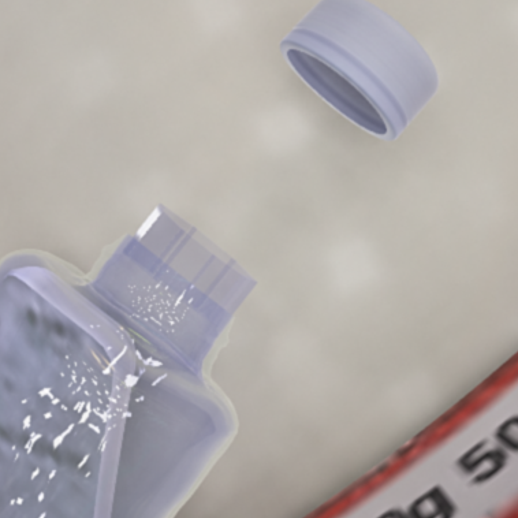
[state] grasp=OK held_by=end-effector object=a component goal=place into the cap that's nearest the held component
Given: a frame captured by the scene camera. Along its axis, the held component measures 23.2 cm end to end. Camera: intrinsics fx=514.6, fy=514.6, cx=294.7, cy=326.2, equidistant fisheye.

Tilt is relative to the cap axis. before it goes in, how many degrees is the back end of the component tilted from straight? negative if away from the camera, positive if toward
+14°

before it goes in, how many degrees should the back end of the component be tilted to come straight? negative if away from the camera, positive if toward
-14°

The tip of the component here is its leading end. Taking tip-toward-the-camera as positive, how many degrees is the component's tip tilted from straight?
-14 degrees

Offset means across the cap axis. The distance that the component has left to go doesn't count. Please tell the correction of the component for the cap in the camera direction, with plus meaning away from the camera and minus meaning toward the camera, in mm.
+6.1 mm
